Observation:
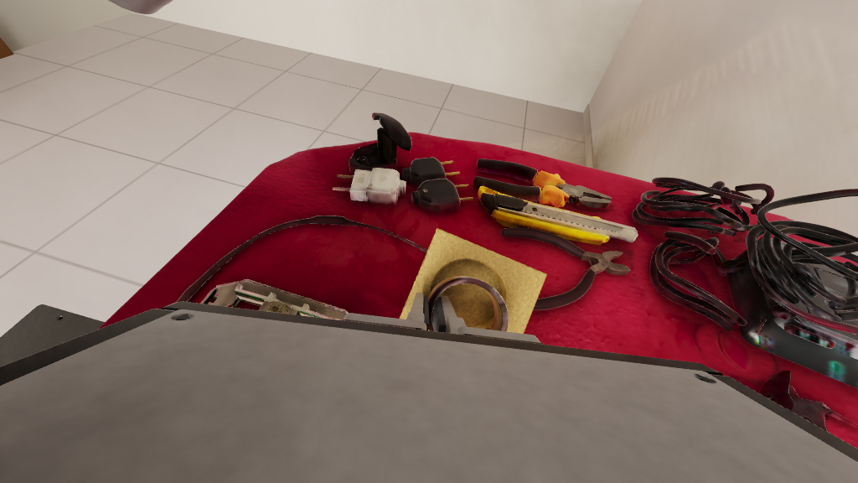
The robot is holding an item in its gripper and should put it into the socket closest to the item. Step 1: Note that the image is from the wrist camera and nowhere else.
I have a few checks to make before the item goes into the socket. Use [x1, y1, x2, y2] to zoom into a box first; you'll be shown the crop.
[320, 210, 530, 420]
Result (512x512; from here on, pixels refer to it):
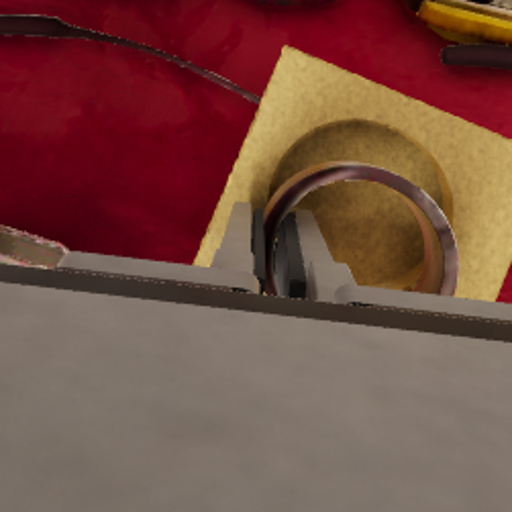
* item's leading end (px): (348,247)
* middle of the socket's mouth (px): (361,207)
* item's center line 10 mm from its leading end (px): (354,255)
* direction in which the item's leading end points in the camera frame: [-0.03, 0.03, 1.00]
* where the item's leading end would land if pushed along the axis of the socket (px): (347,245)

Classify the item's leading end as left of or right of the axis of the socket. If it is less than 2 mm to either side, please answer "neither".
left

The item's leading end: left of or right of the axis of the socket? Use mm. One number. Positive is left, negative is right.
3

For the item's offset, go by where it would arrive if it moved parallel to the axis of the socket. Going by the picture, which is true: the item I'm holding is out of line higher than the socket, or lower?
lower

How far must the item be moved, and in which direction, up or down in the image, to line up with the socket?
9 mm up
